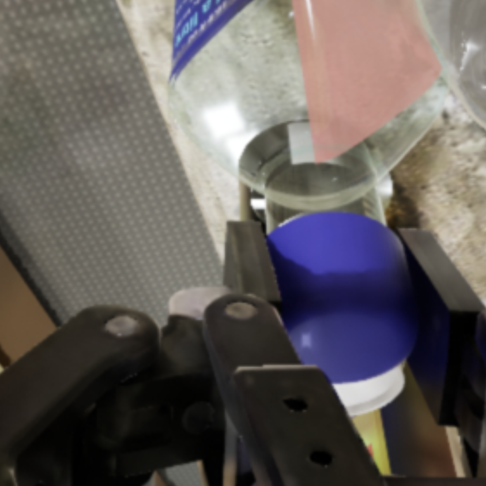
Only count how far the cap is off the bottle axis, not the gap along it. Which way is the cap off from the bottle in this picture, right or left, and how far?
Left, 1 mm
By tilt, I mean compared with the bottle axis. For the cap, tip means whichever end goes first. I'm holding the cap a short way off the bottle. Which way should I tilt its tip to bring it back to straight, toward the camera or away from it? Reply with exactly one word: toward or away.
toward
